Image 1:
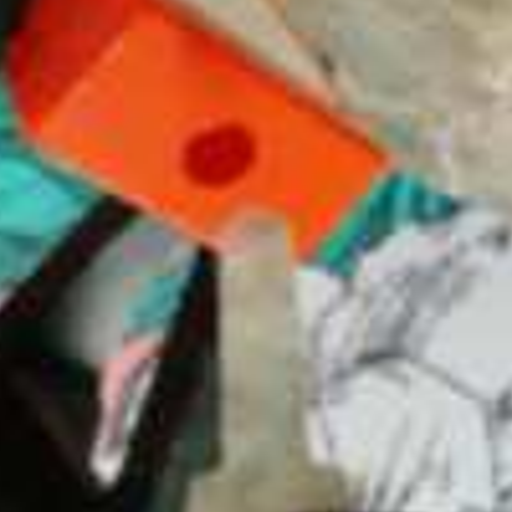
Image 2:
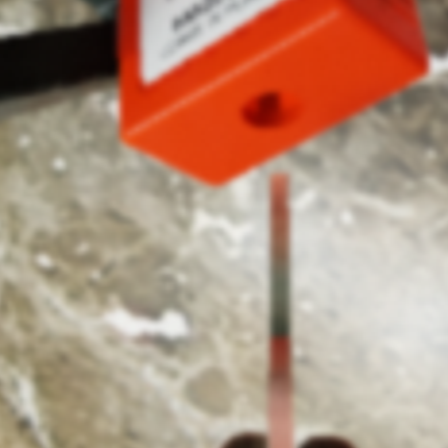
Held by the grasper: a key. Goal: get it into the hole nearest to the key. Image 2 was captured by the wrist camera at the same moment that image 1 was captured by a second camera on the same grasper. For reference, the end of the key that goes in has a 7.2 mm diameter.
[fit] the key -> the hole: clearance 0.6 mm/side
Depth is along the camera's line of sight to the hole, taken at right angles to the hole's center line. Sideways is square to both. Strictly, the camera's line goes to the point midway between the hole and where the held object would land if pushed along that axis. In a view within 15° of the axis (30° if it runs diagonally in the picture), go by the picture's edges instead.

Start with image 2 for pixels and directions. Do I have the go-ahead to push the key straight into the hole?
No. Swing the key's rear end 4° right and 18° farther from the camera, pivoting on its leading end. Then guide it straight in.
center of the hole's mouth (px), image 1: [219, 155]
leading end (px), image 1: [254, 213]
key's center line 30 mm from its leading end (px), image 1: [267, 483]
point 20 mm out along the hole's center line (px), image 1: [283, 276]
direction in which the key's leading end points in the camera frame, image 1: [-0.01, -0.57, 0.82]
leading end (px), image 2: [279, 179]
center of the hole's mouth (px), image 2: [272, 110]
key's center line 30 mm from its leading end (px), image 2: [281, 374]
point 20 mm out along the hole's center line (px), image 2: [289, 247]
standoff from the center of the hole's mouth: 10.3 mm
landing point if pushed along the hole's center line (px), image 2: [271, 112]
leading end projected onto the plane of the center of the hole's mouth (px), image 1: [223, 155]
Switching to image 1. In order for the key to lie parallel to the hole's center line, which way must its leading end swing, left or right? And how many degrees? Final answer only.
left, 18°
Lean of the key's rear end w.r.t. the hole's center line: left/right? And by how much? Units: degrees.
left, 18°
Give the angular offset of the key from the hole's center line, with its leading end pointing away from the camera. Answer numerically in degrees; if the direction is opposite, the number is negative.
-1
